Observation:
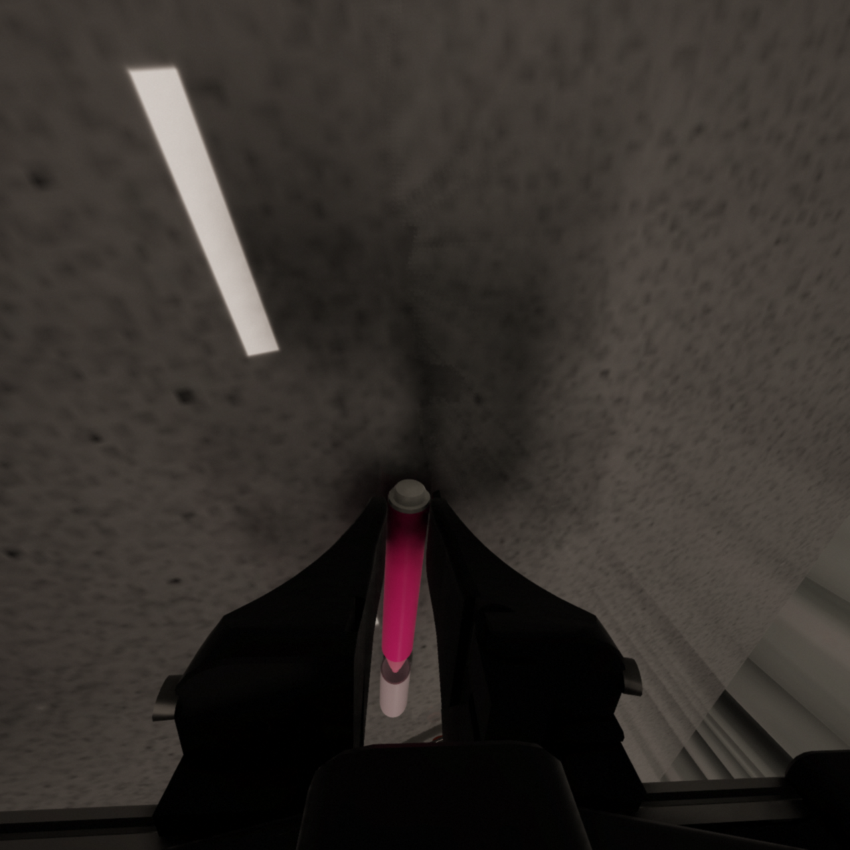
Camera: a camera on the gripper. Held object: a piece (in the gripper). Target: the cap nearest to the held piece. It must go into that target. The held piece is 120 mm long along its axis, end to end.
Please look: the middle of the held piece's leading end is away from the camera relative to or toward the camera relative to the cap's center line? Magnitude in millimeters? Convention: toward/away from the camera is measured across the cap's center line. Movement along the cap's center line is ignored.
Toward, 2 mm
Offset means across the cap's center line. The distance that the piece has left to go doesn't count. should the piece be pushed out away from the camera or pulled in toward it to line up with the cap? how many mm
pushed out away from the camera, 2 mm
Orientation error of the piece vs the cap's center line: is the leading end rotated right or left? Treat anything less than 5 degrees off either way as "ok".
ok
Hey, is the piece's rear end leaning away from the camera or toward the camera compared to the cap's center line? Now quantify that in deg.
0 degrees
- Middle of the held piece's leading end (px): (395, 669)
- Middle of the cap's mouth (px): (395, 667)
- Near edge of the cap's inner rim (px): (394, 682)
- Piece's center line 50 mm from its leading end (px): (400, 610)
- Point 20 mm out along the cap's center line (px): (397, 645)
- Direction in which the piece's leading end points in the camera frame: [-0.09, 0.89, 0.44]
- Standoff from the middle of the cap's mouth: 1 mm
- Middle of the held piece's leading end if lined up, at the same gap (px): (395, 665)
